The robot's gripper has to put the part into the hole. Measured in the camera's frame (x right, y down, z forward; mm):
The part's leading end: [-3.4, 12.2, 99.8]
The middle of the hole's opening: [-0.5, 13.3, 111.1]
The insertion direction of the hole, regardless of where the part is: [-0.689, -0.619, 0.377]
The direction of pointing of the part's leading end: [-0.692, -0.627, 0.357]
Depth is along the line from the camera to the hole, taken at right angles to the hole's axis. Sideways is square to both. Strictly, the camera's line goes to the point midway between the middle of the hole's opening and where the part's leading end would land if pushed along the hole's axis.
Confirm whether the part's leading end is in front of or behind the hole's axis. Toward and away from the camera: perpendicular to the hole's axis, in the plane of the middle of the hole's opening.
in front

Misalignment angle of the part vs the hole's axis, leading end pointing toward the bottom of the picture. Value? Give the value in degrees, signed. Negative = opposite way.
-0.1

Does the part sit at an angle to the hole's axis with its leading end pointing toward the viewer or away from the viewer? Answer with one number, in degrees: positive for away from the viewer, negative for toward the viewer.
-1.3
